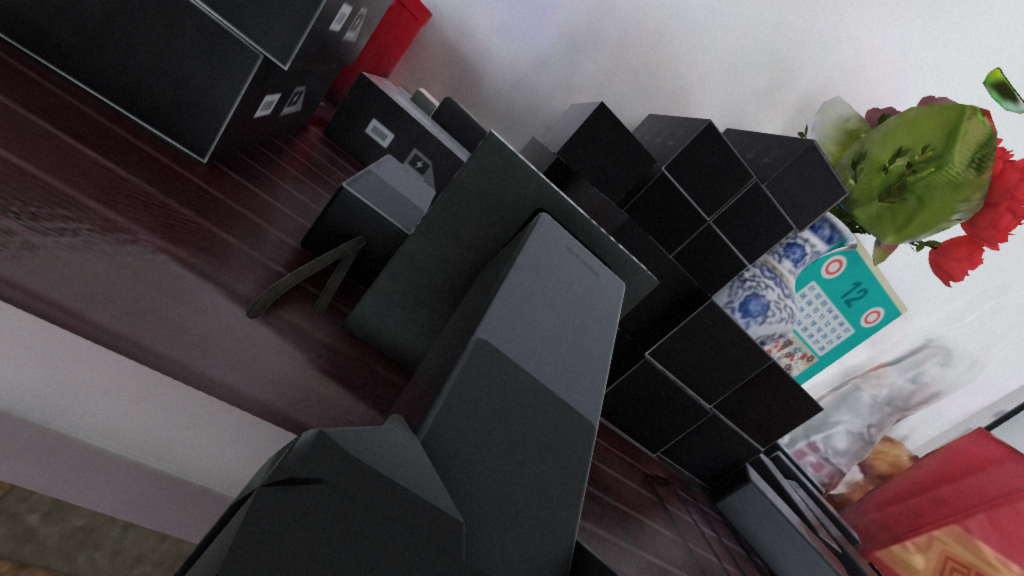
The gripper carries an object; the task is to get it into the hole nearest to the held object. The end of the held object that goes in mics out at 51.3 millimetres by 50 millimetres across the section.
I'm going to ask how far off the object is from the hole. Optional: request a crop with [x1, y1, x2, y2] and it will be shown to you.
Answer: [400, 30, 930, 560]
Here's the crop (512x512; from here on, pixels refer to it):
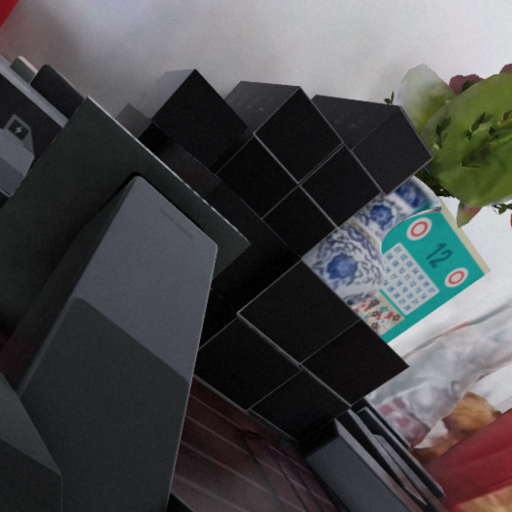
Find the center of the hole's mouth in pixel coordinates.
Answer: (138, 236)
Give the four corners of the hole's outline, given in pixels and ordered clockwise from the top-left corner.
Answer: (134, 168), (206, 231), (142, 294), (71, 241)
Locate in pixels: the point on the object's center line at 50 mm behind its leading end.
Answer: (113, 312)
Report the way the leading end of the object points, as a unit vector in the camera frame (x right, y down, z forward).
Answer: [0.33, -0.63, 0.70]
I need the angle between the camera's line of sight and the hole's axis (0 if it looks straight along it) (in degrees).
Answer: 24.2 deg
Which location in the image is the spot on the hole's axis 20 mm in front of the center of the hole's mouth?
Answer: (143, 252)
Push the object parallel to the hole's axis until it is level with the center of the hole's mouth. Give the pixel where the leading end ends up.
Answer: (142, 225)
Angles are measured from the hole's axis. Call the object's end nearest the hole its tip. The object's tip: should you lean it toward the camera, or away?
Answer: away
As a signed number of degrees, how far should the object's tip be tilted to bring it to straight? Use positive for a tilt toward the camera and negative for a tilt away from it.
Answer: -8.5°
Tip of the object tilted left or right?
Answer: Right
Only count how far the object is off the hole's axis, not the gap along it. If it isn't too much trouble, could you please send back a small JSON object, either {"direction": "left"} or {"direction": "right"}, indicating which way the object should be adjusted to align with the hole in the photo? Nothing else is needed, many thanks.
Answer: {"direction": "left"}
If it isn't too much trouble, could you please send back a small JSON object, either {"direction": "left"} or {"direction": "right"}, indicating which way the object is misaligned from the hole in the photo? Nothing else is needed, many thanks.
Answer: {"direction": "right"}
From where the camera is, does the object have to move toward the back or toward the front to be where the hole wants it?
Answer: back
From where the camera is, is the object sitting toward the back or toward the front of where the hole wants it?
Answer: front
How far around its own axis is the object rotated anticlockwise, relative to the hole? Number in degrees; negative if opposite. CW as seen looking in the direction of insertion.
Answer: +1.1
